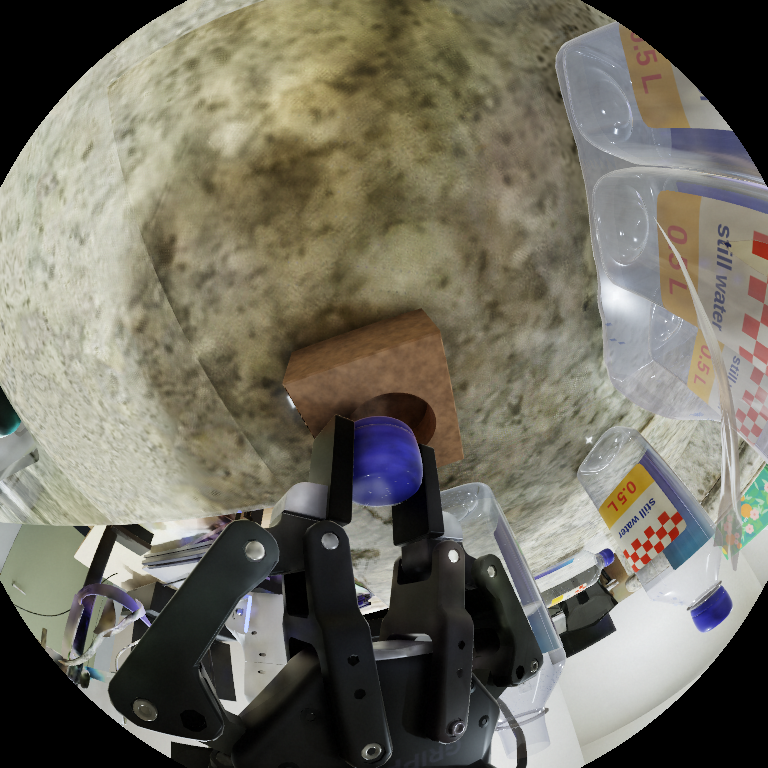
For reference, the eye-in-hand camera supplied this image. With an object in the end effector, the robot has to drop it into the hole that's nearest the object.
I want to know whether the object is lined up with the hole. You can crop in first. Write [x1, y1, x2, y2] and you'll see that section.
[290, 340, 490, 540]
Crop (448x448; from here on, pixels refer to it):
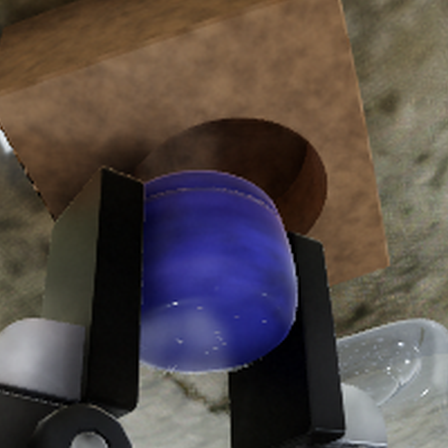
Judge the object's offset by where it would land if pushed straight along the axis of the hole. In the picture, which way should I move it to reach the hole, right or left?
right
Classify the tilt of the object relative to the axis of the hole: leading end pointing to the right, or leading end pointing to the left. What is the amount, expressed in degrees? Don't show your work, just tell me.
Right, 4.2°
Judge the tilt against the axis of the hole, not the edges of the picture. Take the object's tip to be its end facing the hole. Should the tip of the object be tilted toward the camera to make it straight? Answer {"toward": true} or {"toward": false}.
{"toward": false}
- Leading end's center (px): (193, 223)
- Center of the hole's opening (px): (228, 202)
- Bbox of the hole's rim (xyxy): [126, 117, 327, 272]
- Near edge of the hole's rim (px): (213, 118)
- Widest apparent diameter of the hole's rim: 203 px
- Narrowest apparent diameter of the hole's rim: 151 px
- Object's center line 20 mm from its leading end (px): (202, 322)
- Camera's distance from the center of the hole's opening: 11.9 cm
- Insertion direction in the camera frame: [-0.13, -0.52, 0.84]
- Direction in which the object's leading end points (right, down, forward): [-0.08, -0.65, 0.76]
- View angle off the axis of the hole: 41.6°
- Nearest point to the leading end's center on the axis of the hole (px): (232, 217)
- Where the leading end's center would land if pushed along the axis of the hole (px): (190, 207)
